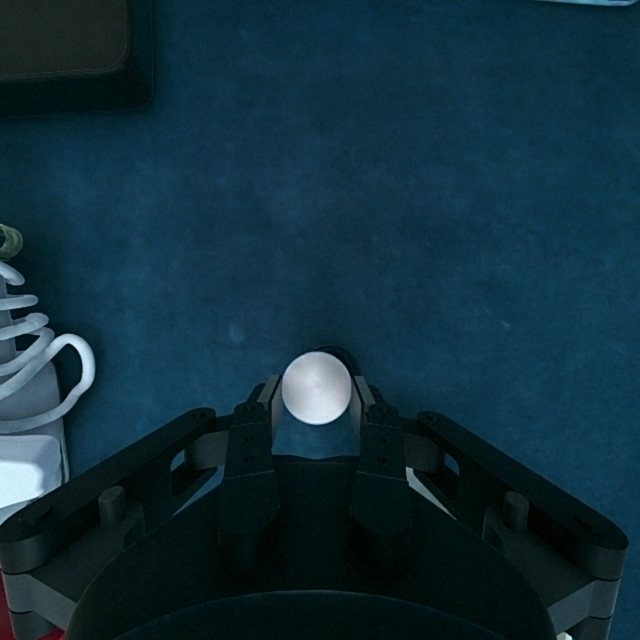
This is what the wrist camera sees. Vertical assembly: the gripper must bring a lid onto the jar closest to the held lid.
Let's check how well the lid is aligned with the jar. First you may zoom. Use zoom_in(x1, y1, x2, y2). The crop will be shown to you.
zoom_in(230, 310, 390, 470)
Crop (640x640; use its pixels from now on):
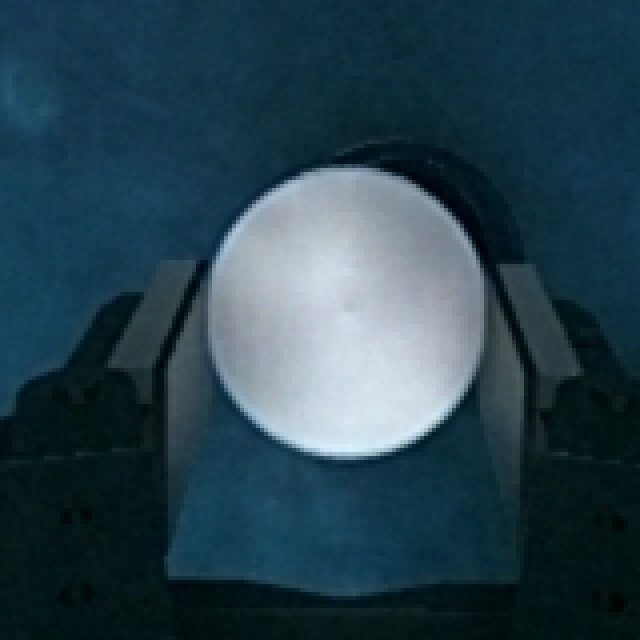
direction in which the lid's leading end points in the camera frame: [-0.01, 0.09, 1.00]
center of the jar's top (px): (401,276)
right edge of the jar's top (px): (519,276)
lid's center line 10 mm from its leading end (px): (347,309)
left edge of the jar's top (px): (284,276)
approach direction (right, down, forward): [0.00, 0.08, 1.00]
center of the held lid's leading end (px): (347,299)
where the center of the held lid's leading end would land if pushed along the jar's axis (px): (347,295)
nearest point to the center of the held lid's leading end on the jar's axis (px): (402,279)
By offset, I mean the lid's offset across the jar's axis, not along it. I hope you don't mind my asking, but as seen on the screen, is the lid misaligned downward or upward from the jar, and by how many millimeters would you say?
Downward, 3.0 mm
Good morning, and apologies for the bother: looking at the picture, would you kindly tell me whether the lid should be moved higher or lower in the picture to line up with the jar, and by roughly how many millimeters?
Higher, by 3.0 mm
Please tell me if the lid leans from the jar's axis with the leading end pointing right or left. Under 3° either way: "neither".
neither
